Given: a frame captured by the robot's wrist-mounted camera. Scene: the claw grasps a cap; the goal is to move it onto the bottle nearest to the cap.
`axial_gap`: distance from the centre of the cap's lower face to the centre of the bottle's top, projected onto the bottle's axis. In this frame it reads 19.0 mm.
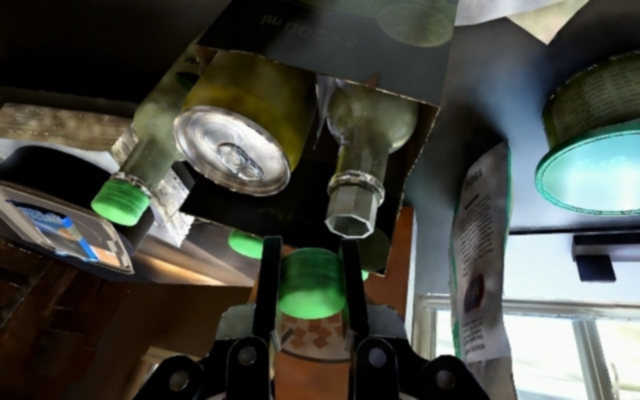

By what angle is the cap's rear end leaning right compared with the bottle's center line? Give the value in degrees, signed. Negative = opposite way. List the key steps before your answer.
Leading end at (311, 264)
10 mm back along its center line: (311, 287)
If it were straight, that would be at (304, 288)
The difference has a component of 6.1 px right
At about 2.66 px/mm, that's 6.1 / 2.66 = 2.3 mm
Its rear end leans asin(2.3 / 10) = 13° that way, so its leading end points left
Answer: 13
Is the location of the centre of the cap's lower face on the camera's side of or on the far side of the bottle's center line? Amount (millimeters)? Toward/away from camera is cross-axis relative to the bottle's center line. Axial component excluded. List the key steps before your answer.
Leading end at (311, 264), bottle at (348, 226)
Gap along the axis ≈ 19.0 mm
Pushed straight on, it lands at (321, 222)
Its miss has a component of 2.3 px away from the camera
Scale that way ≈ 1.13 px/mm
Offset = 2.3 / 1.13 = 2.0 mm
Answer: Far side, 2.0 mm
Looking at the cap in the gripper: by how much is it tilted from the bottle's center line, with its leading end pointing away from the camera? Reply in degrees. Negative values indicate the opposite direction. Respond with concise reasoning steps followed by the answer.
Leading end at (311, 264)
10 mm back along its center line: (311, 287)
If it were straight, that would be at (304, 288)
The difference has a component of 1.5 px towards the camera
At about 0.79 px/mm, that's 1.5 / 0.79 = 1.9 mm
Its rear end leans asin(1.9 / 10) = 11° that way, so its leading end points away from the camera
Answer: 11
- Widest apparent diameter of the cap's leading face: 65 px
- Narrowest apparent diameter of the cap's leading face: 34 px
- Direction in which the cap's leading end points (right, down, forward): [-0.02, -0.73, 0.68]
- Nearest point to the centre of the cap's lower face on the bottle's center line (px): (340, 269)
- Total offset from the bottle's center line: 11.7 mm
